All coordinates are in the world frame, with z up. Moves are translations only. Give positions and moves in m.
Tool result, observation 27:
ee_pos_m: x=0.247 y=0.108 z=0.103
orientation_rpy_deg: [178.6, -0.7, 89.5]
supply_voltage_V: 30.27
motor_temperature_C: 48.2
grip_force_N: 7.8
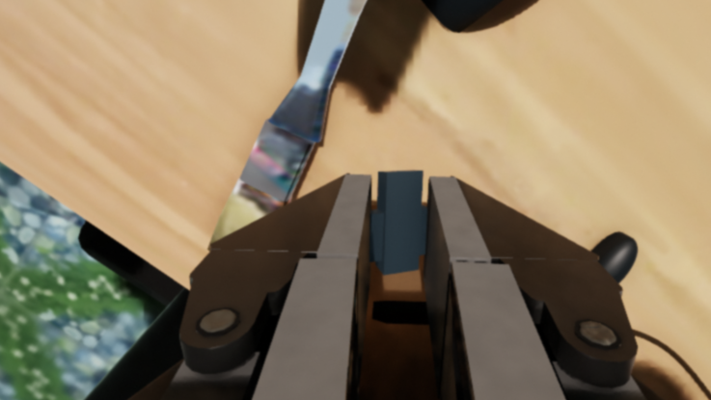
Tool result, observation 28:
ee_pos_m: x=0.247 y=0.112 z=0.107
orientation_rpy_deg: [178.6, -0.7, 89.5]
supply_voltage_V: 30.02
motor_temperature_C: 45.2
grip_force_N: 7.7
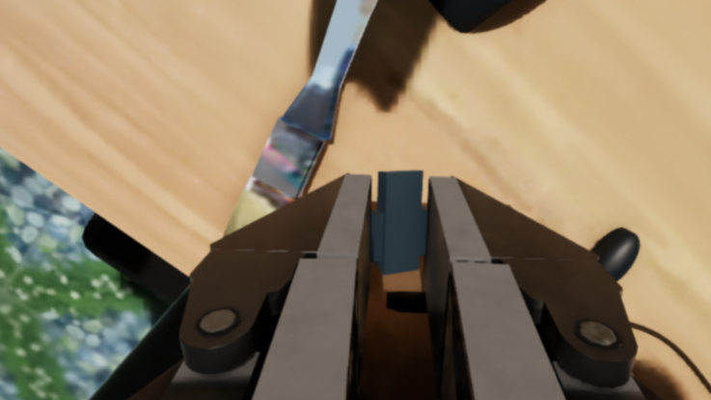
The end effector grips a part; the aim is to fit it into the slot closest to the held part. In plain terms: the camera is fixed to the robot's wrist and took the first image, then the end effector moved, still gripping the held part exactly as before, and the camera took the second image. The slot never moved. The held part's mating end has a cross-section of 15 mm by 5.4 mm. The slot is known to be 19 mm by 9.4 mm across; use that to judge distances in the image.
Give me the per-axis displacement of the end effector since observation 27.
x=0.000 y=0.004 z=0.004
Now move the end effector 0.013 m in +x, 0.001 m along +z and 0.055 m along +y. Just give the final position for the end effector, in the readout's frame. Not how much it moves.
x=0.260 y=0.167 z=0.108
